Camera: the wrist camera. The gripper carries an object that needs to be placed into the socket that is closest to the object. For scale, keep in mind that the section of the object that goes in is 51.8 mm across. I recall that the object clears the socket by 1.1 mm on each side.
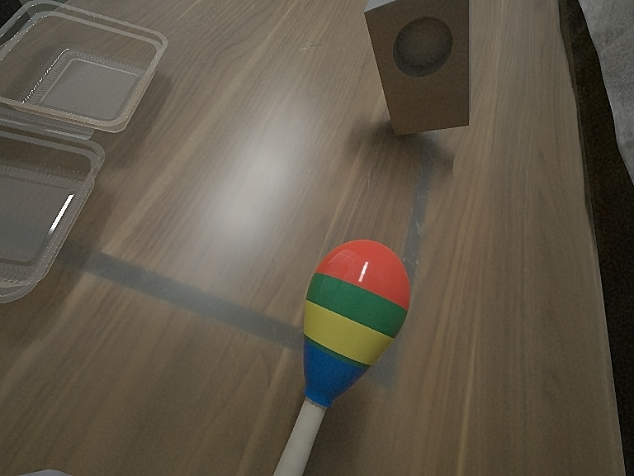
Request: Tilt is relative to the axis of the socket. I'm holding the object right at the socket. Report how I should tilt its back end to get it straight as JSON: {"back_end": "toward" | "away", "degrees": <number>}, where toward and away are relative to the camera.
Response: {"back_end": "toward", "degrees": 12}
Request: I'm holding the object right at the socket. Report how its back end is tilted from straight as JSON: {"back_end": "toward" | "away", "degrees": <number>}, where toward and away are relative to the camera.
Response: {"back_end": "away", "degrees": 12}
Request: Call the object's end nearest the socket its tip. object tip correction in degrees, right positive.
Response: -7
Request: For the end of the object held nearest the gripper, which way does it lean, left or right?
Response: left
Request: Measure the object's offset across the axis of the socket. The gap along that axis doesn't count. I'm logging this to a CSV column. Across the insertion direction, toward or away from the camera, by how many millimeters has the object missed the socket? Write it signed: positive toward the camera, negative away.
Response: 4.4
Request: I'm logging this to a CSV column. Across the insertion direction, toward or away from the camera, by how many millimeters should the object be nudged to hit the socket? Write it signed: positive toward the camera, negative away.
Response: -4.4
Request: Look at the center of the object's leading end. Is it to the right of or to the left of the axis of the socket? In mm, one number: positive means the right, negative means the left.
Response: +2.6
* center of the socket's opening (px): (421,49)
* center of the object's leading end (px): (377,243)
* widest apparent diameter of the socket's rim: 65 px
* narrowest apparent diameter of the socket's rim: 55 px
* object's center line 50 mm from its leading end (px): (347,322)
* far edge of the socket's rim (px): (414,76)
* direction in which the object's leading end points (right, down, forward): [0.40, -0.89, 0.21]
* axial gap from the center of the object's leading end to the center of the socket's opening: 218.9 mm
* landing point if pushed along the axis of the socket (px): (425,44)
